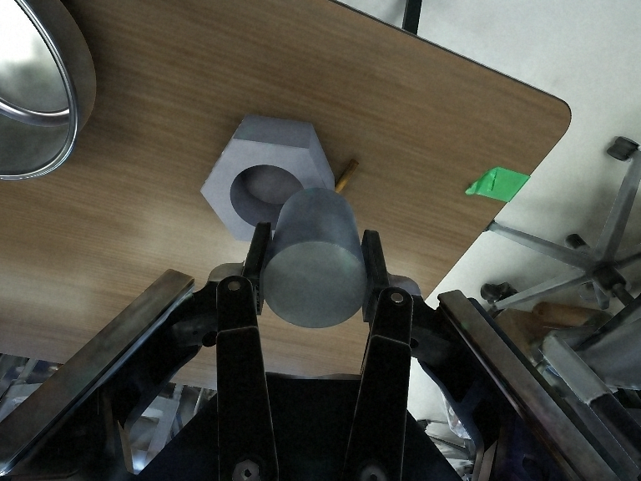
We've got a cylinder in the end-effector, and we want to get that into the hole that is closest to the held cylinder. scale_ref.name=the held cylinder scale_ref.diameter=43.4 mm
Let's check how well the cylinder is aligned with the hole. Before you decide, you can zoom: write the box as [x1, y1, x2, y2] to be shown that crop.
[100, 120, 420, 440]
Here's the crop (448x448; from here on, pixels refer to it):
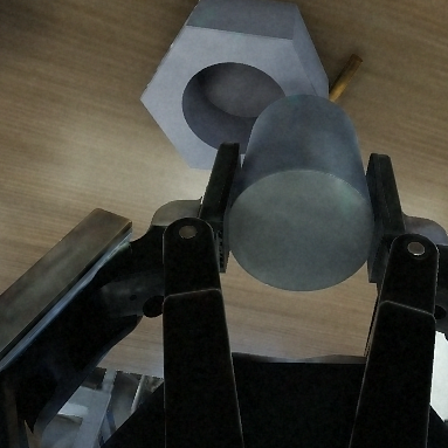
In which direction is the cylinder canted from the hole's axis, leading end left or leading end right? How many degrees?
right, 1°
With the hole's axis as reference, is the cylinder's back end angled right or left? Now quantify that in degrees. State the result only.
left, 1°
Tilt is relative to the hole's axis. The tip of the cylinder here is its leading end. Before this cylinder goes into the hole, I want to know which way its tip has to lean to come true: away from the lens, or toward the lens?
Toward the lens
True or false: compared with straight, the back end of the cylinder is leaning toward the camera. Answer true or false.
true
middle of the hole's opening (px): [236, 111]
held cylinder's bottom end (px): [303, 144]
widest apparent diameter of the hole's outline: 109 px
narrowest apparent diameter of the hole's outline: 90 px
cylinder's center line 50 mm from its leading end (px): [301, 212]
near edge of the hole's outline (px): [240, 63]
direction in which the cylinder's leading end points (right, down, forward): [0.00, -0.47, 0.88]
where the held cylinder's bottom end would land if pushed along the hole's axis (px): [304, 115]
